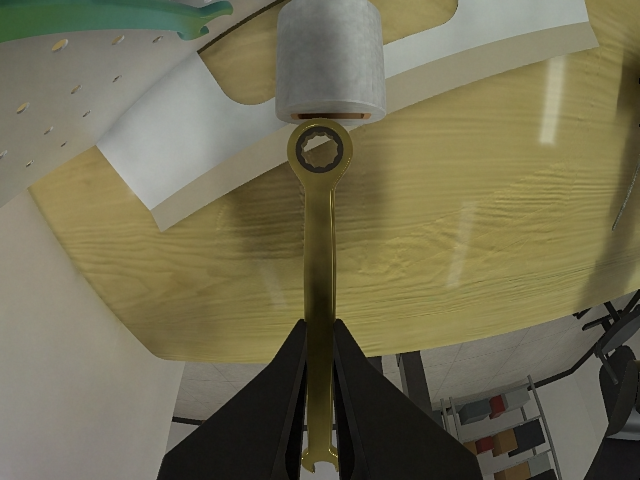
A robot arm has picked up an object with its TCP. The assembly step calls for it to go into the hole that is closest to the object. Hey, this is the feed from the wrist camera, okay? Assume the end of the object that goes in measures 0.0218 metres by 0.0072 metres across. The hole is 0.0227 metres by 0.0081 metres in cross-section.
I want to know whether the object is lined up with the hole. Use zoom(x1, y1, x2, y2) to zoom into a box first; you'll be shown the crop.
zoom(160, 0, 480, 320)
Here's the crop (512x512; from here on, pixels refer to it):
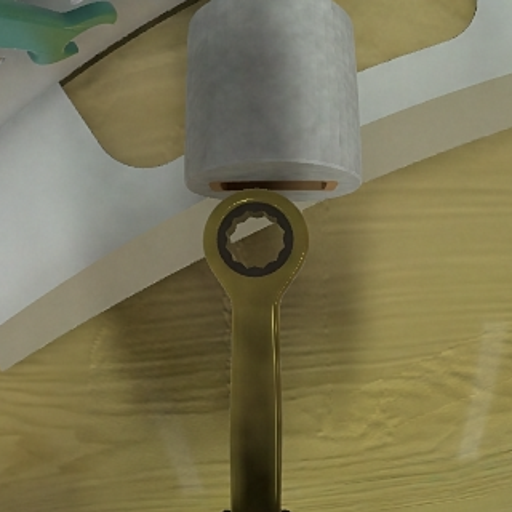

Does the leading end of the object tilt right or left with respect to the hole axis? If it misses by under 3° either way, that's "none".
none

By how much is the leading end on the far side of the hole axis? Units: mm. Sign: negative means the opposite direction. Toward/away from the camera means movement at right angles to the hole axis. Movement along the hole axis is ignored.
-2.5

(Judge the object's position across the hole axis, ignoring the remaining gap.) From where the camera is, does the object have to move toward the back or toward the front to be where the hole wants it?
back

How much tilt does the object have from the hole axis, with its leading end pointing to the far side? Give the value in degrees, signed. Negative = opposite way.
1.3

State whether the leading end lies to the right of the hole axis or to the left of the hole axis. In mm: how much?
Left, 3.6 mm

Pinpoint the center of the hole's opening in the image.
[273, 185]

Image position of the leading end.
[256, 190]

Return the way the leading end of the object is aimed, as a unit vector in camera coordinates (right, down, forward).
[0.00, -0.99, -0.16]

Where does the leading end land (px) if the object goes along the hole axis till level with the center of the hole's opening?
[256, 183]

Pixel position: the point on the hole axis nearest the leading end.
[273, 193]
